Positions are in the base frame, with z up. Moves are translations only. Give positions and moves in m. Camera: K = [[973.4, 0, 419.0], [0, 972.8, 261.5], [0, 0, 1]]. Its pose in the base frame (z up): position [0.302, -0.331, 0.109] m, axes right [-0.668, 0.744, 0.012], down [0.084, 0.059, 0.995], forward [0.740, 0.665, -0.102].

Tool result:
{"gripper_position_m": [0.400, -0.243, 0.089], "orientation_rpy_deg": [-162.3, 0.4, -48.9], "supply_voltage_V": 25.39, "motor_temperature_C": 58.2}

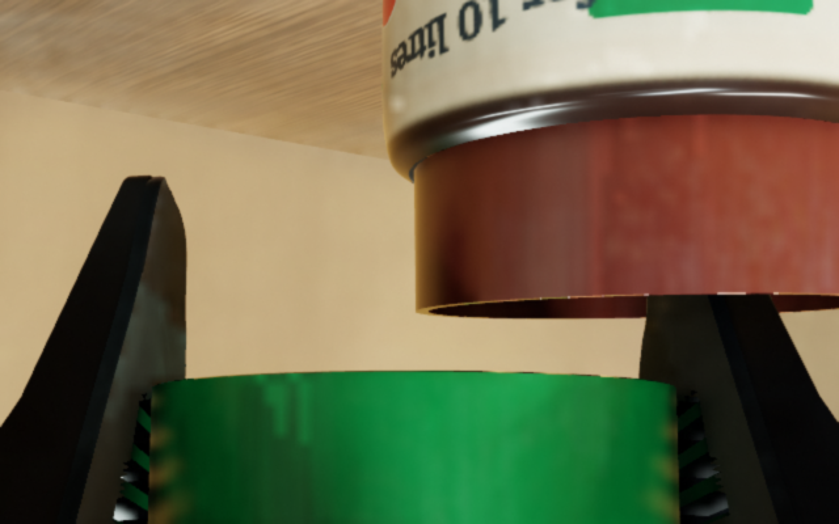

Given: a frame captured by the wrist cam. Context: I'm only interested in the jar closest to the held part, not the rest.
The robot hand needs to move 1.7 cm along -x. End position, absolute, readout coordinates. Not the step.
[0.383, -0.243, 0.089]
